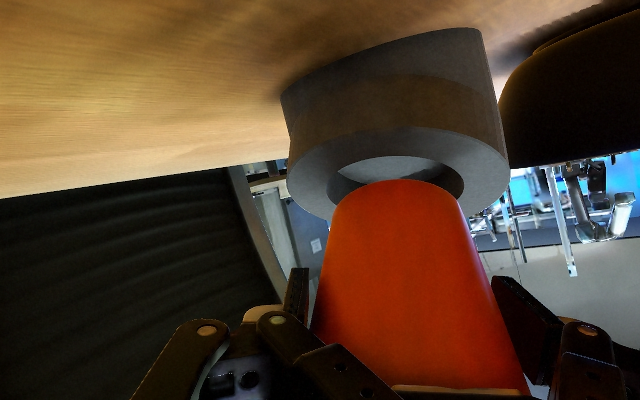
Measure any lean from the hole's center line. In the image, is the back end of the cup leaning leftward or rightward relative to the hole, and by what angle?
Rightward, 2°

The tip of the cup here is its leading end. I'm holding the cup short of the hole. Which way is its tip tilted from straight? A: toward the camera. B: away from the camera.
B

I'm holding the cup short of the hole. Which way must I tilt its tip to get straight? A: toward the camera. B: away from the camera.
A

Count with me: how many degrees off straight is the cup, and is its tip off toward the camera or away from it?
11 degrees, away from the camera.

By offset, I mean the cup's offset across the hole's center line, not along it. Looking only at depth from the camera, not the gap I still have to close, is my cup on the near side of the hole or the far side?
It's on the near side.

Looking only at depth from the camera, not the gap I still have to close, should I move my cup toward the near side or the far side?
Toward the far side.

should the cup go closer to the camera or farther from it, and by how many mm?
farther from the camera, 7.7 mm

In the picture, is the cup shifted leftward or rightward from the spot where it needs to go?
It's shifted rightward.

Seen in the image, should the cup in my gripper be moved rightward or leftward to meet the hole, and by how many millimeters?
Leftward, 0.8 mm

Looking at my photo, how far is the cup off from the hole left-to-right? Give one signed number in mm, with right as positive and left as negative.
+0.8 mm
